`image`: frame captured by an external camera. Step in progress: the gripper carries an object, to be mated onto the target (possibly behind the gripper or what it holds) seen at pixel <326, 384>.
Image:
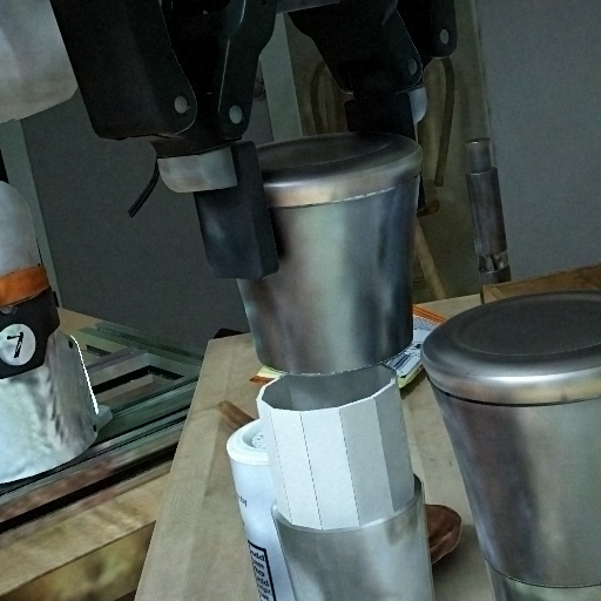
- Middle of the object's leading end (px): [335, 346]
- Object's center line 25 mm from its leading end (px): [325, 269]
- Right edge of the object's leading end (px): [413, 335]
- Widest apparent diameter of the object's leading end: 157 px
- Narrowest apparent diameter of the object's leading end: 54 px
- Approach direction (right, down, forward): [0.18, 0.95, 0.26]
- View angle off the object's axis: 70°
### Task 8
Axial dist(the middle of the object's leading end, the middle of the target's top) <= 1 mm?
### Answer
No
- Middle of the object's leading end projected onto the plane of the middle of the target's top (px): [339, 369]
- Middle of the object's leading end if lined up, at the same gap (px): [322, 361]
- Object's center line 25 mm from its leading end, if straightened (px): [321, 268]
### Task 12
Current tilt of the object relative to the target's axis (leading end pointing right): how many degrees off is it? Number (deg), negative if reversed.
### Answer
-3
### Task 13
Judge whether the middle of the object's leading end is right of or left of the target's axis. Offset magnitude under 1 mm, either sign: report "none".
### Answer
Right
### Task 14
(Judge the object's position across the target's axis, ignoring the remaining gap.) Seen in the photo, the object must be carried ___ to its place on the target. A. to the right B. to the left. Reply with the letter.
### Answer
B
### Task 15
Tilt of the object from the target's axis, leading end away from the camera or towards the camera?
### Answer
Away
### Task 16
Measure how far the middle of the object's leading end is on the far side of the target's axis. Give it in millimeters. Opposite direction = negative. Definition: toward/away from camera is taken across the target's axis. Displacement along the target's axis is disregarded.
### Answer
+12.1
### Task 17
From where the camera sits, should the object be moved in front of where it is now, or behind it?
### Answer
in front
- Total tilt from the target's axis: 4°
